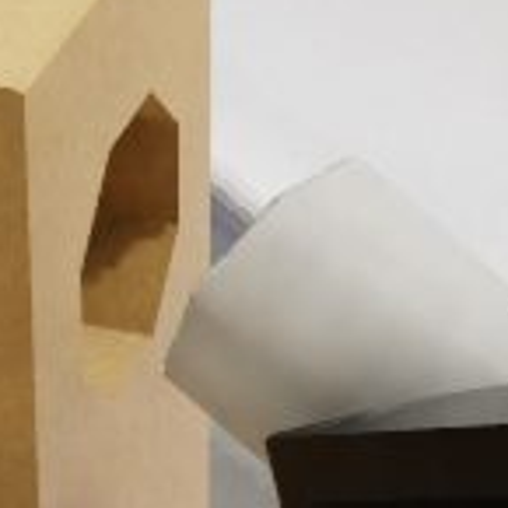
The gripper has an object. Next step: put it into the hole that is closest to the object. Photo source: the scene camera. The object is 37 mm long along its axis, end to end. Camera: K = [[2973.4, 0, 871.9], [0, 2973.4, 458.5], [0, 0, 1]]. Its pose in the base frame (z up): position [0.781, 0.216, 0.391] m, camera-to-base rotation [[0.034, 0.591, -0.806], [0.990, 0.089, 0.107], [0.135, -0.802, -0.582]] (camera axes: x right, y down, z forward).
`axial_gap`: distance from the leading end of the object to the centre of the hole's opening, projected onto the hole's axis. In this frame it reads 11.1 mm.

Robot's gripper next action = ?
Tilt the object's back end 28.8° up in the image and 9.2° farther from the camera, pivoting on its leading end. Then guide it straight in.

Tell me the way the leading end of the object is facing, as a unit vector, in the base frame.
[-0.52, -0.79, 0.32]

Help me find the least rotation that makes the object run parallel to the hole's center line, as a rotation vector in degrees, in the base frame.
[19, -3, 23]

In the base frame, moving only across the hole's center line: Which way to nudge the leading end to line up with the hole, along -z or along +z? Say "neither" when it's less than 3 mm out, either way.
neither

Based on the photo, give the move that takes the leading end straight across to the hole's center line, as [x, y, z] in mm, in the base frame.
[-0.3, 0.1, -0.2]
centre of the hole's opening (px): [132, 247]
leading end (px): [270, 274]
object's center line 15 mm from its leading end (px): [411, 395]
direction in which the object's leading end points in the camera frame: [-0.76, -0.63, 0.15]
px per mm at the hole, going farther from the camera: 3.6
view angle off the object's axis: 70.4°
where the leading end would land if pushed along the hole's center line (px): [130, 248]
